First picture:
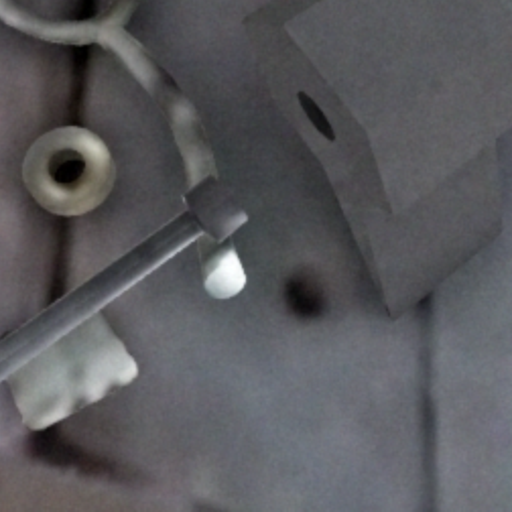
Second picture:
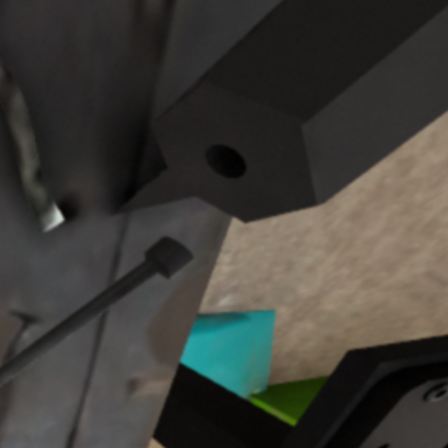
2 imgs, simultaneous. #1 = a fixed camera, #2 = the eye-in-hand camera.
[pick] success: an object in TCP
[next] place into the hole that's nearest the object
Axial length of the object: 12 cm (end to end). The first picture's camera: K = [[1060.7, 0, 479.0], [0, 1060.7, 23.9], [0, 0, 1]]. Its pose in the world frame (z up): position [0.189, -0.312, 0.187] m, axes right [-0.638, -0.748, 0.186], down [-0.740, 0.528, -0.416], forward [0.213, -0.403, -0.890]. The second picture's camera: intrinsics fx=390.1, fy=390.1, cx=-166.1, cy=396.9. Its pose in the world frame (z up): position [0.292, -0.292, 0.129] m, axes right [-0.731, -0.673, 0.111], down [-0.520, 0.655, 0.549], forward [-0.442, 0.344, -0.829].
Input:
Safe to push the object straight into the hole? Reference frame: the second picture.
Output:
Not yet. Swing the object's back end 3° toward the bottom of the picture and 3° to the near side, pivoting on its leading end. Shift the object 7 mm toward the top of the picture and 2 mm to the far side. Then guide it straight in.
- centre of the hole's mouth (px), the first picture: [316, 116]
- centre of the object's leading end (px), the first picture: [230, 194]
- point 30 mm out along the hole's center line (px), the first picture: [123, 250]
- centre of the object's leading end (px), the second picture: [178, 247]
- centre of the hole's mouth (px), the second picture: [225, 161]
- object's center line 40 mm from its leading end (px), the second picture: [9, 373]
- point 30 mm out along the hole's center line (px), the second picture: [89, 276]
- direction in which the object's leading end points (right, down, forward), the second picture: [0.68, -0.61, -0.41]
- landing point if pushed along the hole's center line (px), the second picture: [263, 179]
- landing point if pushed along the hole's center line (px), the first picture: [335, 120]
